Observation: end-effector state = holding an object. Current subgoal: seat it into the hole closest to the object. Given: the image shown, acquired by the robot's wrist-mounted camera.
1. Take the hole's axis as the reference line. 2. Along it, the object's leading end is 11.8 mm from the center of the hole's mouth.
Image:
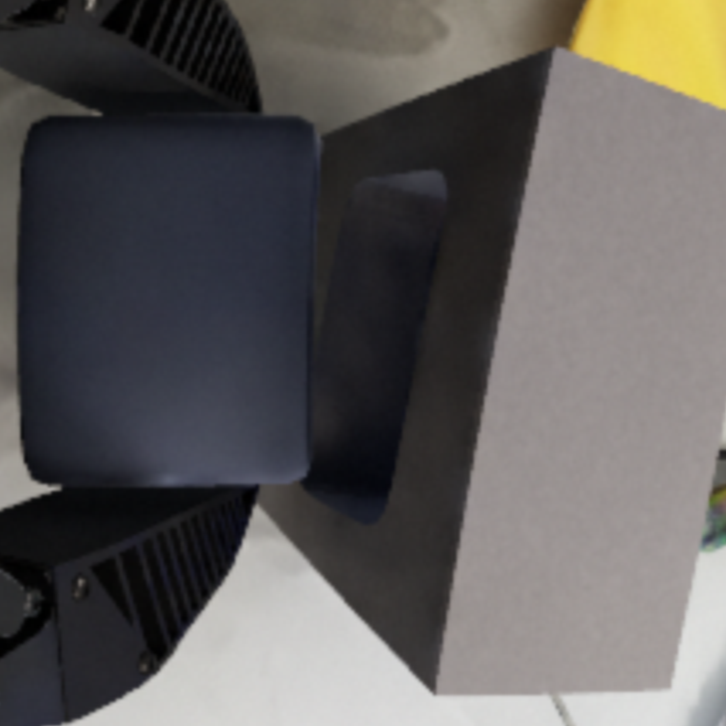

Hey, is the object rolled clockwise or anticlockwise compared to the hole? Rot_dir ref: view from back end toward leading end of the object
clockwise
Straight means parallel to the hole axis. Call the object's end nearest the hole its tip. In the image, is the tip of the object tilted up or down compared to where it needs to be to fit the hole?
up
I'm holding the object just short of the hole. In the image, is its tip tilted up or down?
Up
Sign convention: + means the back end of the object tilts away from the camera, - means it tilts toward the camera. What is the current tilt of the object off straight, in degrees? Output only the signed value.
+12.1
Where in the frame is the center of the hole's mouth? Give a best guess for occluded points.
(361, 342)
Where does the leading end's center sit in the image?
(307, 301)
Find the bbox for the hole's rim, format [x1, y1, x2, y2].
[300, 171, 446, 524]
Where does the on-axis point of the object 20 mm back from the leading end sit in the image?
(198, 299)
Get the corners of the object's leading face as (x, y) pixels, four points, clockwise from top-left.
(324, 110), (314, 506), (299, 439), (308, 143)
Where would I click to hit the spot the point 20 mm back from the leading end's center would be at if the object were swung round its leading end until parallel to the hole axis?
(201, 280)
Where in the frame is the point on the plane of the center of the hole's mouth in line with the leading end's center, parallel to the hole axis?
(367, 312)
